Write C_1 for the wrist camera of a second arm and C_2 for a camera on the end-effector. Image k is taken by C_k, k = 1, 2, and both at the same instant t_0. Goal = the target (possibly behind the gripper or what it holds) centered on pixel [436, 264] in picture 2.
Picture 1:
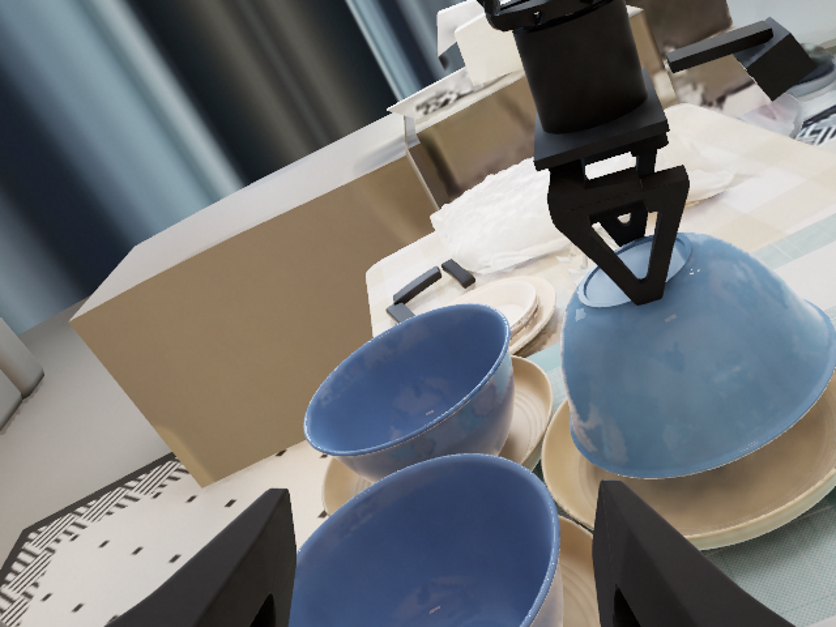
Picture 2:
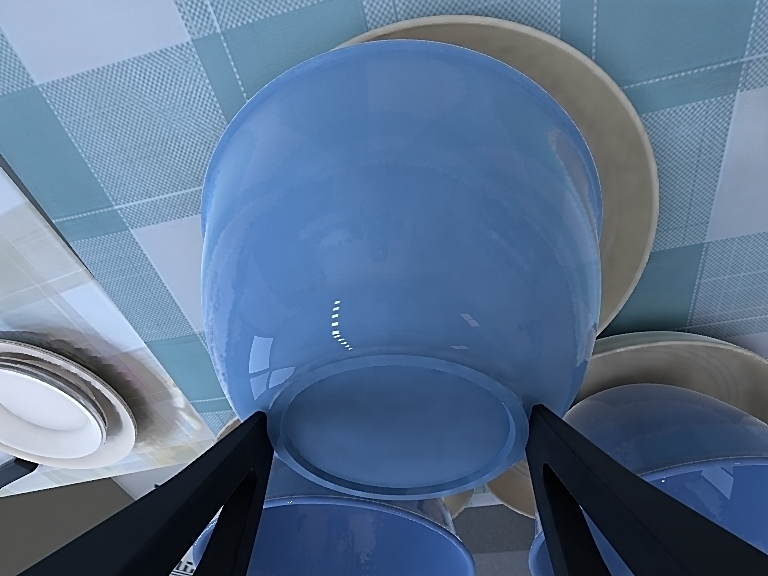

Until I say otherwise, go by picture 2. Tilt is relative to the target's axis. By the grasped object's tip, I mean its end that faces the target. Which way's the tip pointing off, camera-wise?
Toward the camera.
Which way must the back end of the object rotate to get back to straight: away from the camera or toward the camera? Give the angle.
Toward the camera, 5°
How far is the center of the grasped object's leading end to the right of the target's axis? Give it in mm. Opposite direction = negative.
-17.6
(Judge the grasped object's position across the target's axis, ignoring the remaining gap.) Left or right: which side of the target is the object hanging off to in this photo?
left
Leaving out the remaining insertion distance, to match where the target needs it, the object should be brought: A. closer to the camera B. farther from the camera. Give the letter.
B
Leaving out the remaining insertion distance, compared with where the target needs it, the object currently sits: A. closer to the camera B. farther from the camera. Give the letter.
A
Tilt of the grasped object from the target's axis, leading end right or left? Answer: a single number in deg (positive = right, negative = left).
1
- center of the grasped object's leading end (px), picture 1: (693, 378)
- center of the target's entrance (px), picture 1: (689, 413)
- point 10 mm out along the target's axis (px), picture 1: (684, 401)
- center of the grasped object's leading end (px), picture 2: (397, 261)
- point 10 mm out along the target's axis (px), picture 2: (437, 275)
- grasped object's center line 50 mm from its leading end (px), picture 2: (397, 343)
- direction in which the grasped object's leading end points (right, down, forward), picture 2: [0.03, -0.62, 0.78]
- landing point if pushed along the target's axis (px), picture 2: (397, 249)
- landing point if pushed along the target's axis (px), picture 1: (699, 392)
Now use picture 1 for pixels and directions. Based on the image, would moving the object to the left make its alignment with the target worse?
No
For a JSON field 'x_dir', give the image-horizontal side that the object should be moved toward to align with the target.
left
